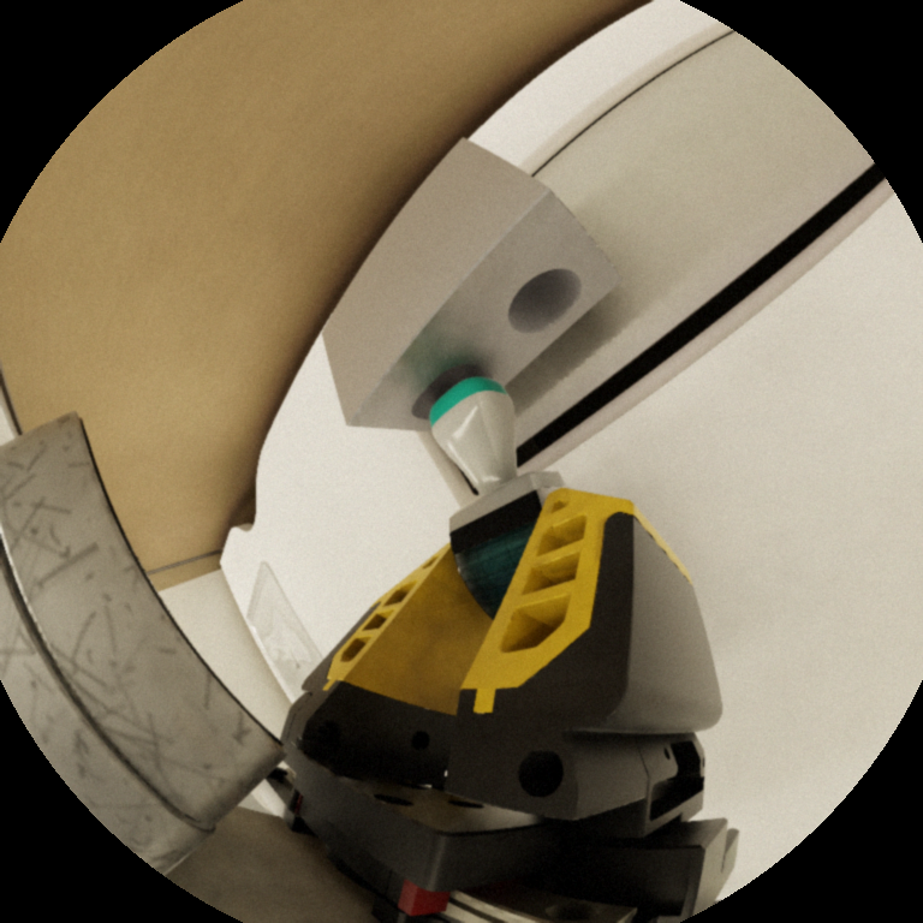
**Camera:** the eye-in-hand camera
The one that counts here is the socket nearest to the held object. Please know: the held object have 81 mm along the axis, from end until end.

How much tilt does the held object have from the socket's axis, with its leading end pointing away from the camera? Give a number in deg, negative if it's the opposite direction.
-2

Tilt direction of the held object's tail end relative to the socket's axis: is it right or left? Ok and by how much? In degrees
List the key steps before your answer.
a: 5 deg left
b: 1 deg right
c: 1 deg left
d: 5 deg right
Leading end at (462, 393)
50 mm back along its center line: (515, 529)
If it were straight, that would be at (528, 523)
The difference has a component of 14.3 px left
At about 3.28 px/mm, that's 14.3 / 3.28 = 4.4 mm
Its tail end leans asin(4.4 / 50) = 5° that way, so its leading end points right
Answer: a
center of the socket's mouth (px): (452, 394)
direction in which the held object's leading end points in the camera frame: [-0.32, -0.89, 0.31]
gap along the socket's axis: 2.6 mm
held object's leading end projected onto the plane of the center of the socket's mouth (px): (459, 388)
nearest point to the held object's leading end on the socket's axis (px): (455, 400)
